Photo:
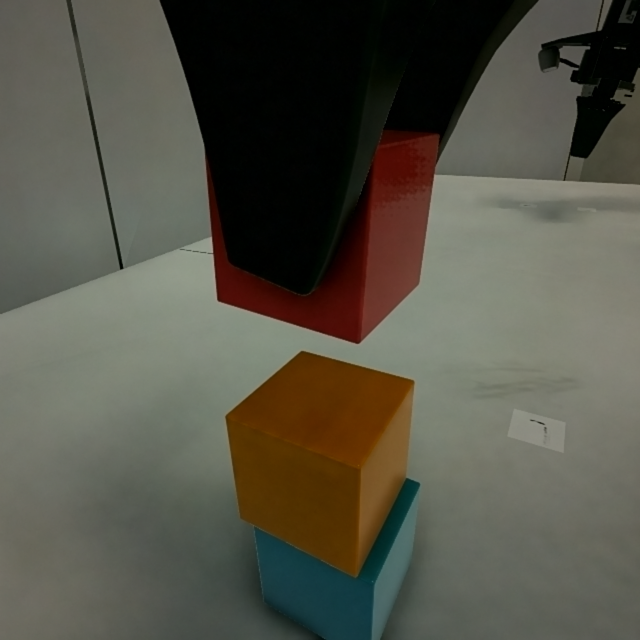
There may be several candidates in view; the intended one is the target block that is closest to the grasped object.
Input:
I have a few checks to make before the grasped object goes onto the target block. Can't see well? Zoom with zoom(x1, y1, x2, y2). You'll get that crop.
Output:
zoom(160, 190, 480, 510)
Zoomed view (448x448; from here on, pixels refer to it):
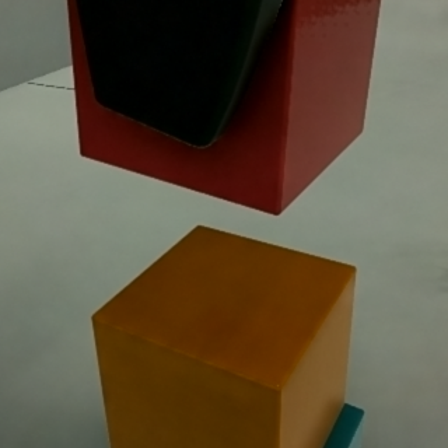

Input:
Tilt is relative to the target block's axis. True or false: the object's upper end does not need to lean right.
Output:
true

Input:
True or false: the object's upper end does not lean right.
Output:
false

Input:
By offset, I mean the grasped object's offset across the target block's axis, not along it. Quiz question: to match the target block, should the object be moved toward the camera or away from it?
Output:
Toward it

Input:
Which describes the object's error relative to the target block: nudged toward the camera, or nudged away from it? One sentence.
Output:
It's nudged away from the camera.

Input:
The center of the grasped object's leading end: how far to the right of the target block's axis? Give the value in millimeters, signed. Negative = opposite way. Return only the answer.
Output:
0

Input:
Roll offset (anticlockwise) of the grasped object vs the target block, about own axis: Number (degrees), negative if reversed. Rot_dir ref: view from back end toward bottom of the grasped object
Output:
-1

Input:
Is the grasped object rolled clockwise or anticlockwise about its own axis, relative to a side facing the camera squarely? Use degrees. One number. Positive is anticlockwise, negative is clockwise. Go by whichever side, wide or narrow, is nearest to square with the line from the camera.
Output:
-29

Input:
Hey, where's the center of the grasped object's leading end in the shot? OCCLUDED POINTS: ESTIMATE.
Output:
[229, 145]

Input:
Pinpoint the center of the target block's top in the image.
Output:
[230, 289]

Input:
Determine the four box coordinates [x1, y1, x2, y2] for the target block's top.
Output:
[87, 221, 359, 389]

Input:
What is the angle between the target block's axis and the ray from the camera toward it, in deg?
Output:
54°

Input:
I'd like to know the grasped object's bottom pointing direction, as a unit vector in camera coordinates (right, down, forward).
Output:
[-0.03, 0.89, 0.46]

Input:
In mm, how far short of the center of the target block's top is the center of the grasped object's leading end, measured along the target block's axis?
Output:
28 mm

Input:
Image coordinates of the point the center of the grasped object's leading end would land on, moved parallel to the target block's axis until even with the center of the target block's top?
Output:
[231, 268]
